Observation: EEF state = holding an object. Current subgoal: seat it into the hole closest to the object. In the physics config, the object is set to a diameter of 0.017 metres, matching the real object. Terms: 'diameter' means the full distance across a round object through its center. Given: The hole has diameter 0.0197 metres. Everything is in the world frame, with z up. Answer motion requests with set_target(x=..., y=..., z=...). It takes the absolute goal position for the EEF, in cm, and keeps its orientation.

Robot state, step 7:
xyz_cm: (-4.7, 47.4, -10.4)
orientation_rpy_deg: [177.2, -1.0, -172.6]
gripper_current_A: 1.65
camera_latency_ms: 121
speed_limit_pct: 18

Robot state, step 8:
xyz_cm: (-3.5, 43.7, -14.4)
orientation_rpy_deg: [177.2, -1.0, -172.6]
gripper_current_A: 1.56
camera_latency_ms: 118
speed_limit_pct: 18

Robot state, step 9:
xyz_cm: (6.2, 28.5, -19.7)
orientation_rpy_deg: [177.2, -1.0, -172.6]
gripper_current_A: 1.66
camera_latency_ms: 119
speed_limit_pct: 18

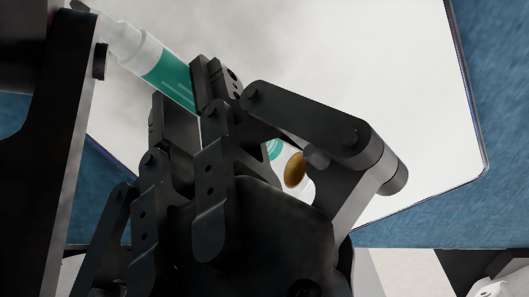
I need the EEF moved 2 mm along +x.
set_target(x=6.4, y=28.5, z=-19.7)
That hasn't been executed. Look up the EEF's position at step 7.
(-4.7, 47.4, -10.4)
